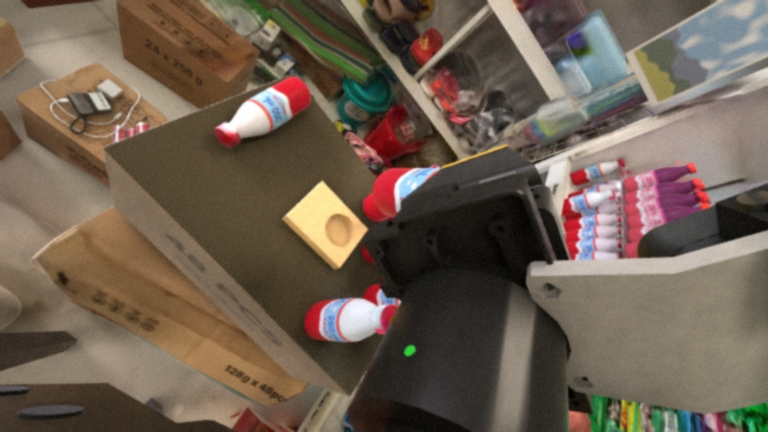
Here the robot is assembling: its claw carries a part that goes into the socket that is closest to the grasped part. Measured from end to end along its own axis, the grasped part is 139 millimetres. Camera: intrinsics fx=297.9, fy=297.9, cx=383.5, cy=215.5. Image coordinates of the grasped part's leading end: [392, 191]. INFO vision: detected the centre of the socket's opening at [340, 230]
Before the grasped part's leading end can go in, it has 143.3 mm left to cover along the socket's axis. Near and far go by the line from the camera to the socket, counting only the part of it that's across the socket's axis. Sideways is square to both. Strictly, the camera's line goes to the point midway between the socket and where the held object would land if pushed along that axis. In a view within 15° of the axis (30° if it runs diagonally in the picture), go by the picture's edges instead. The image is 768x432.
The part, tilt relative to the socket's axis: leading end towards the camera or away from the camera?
away

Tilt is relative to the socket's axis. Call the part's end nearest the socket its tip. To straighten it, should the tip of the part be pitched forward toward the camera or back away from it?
The tip should be pitched forward toward the camera.

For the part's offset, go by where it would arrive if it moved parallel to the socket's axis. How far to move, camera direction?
20.5 mm away from the camera.

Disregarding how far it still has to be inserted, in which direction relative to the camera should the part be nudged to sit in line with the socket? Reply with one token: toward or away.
away

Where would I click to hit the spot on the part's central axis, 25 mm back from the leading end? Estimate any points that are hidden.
[405, 193]

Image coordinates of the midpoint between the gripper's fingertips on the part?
[507, 196]

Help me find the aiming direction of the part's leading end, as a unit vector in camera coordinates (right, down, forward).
[-0.45, -0.14, 0.88]

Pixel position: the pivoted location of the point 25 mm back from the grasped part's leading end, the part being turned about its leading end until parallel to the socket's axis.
[409, 182]

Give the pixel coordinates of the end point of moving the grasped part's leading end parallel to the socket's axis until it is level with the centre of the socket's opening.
[325, 228]
